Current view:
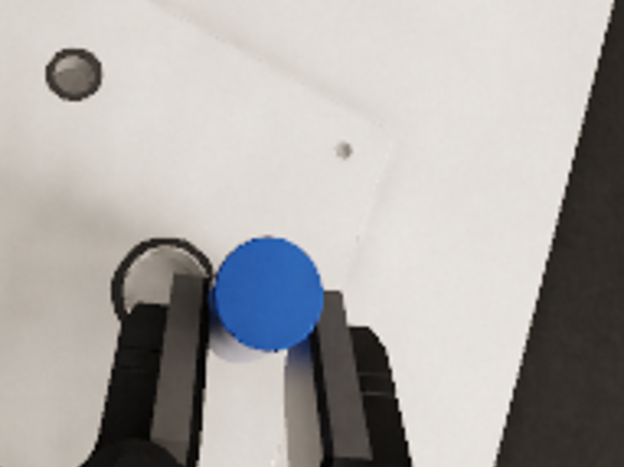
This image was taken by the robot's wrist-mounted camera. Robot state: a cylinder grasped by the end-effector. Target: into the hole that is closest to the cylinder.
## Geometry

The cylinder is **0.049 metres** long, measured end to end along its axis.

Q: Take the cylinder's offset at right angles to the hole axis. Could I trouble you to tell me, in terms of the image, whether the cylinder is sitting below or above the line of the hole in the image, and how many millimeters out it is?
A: Below, 6.1 mm
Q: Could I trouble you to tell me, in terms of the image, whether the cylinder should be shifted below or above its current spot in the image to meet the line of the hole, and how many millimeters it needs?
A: Above, 6.1 mm
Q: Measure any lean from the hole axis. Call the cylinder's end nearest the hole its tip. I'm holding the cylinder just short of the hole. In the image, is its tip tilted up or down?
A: Up
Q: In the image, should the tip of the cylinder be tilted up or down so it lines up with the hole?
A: down
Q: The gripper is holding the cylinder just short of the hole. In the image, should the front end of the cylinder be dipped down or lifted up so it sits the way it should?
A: down
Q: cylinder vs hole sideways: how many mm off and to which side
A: 12.7 mm, right
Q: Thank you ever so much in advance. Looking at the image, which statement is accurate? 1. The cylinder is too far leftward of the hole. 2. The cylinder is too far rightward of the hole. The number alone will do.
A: 2
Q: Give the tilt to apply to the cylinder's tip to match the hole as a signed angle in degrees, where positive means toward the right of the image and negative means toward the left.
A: -10.2°
